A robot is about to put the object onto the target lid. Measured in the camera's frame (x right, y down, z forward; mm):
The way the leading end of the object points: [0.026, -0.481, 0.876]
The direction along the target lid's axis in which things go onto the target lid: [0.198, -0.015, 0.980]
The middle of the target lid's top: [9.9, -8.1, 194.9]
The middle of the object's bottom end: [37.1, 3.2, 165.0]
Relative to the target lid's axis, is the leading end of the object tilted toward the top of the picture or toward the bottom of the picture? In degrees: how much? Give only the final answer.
up, 28 degrees
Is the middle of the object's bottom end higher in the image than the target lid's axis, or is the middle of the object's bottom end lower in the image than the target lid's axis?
lower
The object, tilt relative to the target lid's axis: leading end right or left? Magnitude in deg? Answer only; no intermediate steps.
left, 9 degrees
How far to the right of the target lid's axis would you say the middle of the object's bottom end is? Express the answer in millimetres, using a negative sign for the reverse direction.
+32.6
